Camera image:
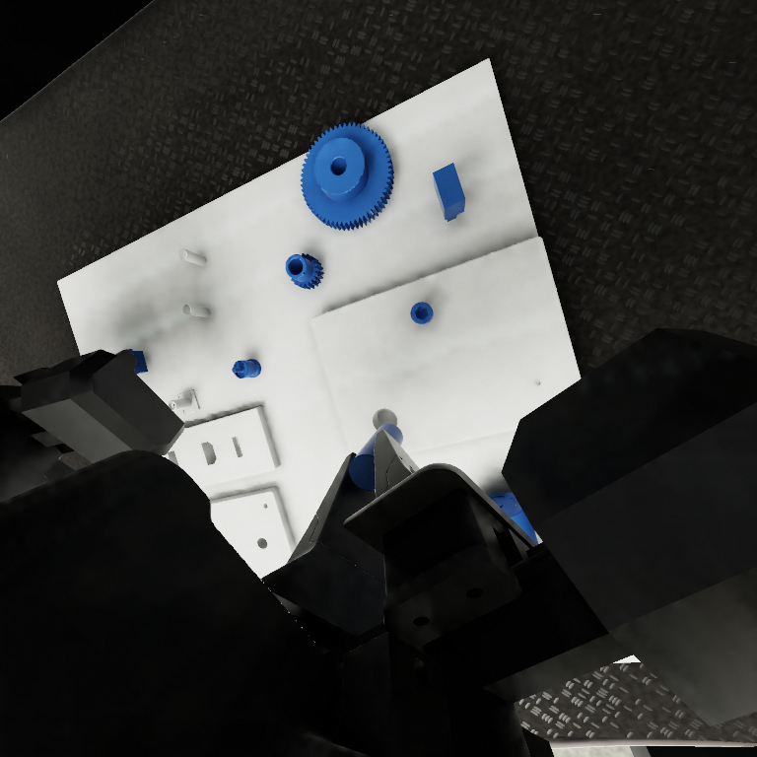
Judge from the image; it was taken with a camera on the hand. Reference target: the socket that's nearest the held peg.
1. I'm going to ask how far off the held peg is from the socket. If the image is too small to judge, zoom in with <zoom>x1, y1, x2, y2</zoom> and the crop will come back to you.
<zoom>340, 380, 450, 490</zoom>
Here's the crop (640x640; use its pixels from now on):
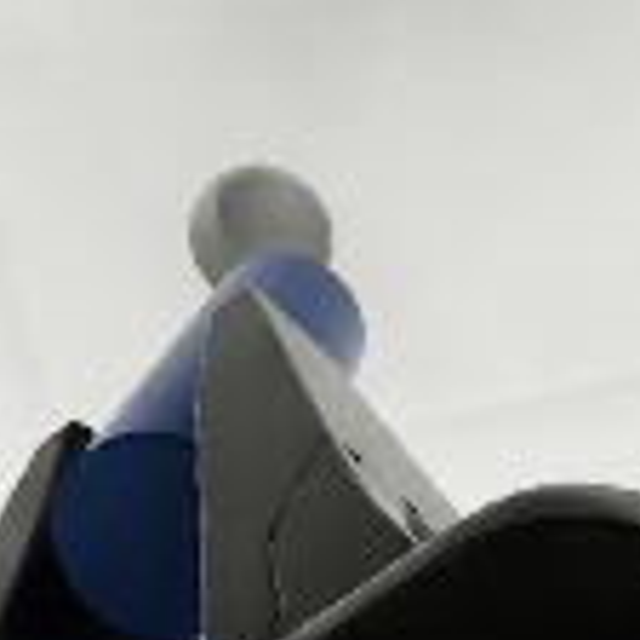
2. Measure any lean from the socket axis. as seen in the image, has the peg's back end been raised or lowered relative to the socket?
it's been lowered.
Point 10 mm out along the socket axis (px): [240, 258]
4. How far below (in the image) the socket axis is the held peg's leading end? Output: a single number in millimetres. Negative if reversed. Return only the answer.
2.4
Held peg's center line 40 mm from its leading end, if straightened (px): [183, 477]
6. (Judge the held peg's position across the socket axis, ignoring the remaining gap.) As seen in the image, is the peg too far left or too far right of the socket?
Too far right
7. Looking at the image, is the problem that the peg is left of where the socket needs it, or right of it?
It's right of it.
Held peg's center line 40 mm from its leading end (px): [185, 490]
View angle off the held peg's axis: 21°
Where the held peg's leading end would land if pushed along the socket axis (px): [335, 262]
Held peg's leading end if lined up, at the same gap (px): [201, 301]
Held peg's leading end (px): [286, 330]
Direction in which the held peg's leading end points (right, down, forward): [0.23, -0.12, 0.97]
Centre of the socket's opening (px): [260, 236]
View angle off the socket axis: 18°
